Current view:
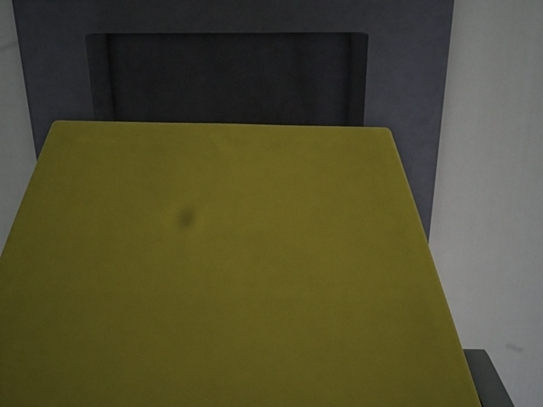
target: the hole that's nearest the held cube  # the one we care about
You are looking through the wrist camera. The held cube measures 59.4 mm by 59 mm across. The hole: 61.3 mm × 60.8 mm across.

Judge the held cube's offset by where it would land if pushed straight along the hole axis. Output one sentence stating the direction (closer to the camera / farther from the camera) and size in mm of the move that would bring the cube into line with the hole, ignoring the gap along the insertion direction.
Move it 9.9 mm closer to the camera.
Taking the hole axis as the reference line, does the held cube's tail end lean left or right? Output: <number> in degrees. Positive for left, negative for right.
-1.3
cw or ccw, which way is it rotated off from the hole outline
cw
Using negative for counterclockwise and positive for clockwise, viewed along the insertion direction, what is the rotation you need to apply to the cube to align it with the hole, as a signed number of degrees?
-2.3°
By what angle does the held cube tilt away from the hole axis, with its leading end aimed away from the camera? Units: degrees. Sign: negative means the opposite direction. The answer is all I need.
-25.2
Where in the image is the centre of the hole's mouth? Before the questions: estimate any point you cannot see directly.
(232, 169)
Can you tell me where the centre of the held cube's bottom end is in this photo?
(225, 234)
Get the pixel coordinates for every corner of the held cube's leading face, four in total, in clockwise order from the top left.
(52, 117), (390, 124), (340, 311), (105, 313)
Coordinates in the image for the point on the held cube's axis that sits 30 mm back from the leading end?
(223, 362)
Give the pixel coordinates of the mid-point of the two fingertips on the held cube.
(223, 369)
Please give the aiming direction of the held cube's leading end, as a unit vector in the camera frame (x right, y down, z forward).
[-0.05, -0.71, 0.70]
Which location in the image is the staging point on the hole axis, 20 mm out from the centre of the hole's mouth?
(231, 198)
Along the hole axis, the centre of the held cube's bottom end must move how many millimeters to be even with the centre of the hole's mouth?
15.4 mm
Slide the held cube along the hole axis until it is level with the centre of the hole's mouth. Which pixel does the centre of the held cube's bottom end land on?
(226, 208)
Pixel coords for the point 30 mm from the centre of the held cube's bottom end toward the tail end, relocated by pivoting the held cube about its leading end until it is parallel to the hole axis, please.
(221, 307)
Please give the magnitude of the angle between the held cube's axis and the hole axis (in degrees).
25.2 deg
